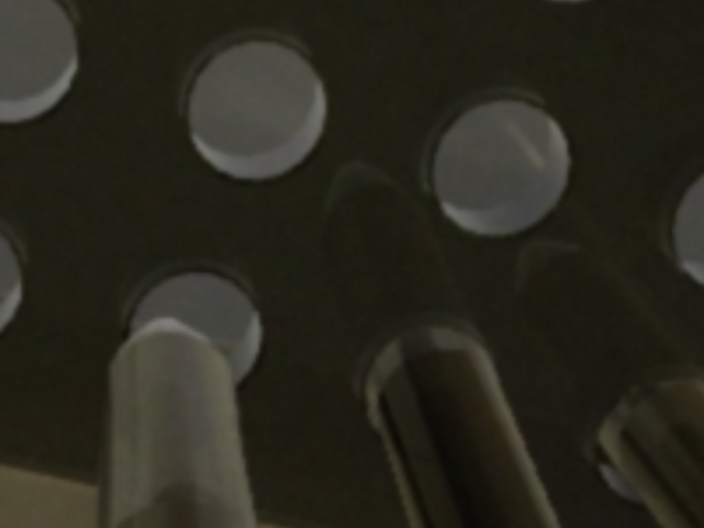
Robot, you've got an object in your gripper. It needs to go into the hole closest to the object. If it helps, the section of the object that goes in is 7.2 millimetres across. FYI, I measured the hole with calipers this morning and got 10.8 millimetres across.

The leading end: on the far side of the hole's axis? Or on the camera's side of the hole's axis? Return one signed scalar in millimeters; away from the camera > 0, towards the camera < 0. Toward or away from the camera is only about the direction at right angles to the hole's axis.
-1.2
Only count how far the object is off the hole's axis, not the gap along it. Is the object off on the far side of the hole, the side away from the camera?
No
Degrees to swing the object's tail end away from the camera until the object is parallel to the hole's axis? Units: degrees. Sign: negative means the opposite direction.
1
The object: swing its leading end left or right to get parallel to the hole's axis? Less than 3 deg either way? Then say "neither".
neither
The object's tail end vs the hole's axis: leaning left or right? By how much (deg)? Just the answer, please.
left, 1 deg
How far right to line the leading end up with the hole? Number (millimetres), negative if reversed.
2.4
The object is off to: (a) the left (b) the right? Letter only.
a
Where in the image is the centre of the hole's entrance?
(194, 338)
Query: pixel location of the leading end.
(164, 336)
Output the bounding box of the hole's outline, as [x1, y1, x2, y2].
[129, 274, 260, 400]
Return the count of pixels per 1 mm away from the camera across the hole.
11.6
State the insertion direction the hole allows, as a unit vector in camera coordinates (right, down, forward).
[0.03, -0.44, 0.90]
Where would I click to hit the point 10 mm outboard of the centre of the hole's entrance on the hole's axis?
(201, 375)
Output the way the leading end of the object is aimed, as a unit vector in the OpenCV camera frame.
[0.05, -0.43, 0.90]
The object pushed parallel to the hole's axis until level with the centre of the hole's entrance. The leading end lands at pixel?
(164, 330)
